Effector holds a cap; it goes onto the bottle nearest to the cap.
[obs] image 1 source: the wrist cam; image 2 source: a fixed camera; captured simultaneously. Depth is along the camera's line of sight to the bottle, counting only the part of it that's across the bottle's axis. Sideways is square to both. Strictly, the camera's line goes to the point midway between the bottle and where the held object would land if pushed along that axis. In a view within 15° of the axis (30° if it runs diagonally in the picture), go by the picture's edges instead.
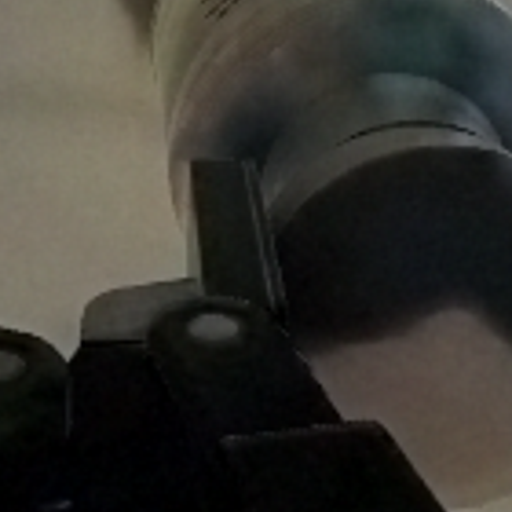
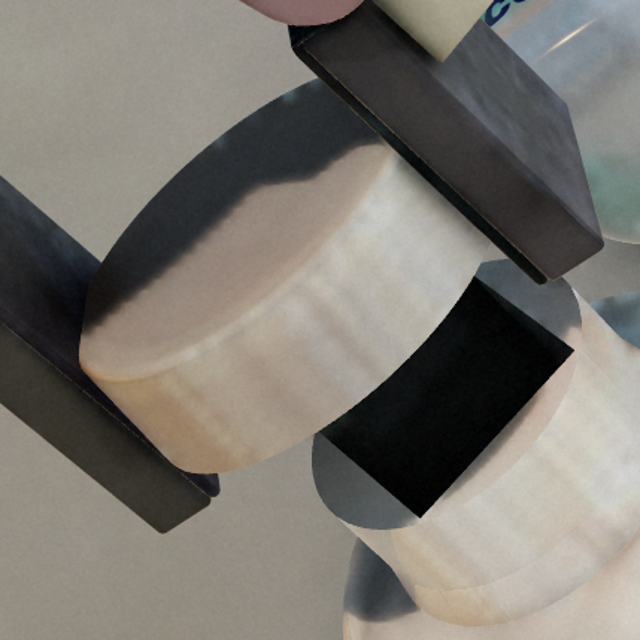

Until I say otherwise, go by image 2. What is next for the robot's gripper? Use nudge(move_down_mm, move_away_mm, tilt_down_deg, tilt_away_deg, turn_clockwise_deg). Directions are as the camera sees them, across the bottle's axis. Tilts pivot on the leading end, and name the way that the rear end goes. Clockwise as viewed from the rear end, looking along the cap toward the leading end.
nudge(-2.4, -0.4, 3, -11, 0)
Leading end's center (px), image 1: [415, 299]
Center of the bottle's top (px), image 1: [408, 238]
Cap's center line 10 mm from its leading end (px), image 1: [434, 324]
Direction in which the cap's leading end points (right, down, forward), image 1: [0.01, -0.11, 0.99]
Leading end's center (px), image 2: [327, 313]
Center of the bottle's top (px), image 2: [444, 392]
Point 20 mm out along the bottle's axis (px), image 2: [317, 266]
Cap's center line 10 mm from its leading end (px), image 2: [258, 237]
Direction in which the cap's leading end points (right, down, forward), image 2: [0.58, 0.67, 0.46]
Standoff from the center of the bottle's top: 15 mm
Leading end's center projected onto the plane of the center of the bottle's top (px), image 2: [424, 408]
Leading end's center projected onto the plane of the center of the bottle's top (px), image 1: [388, 242]
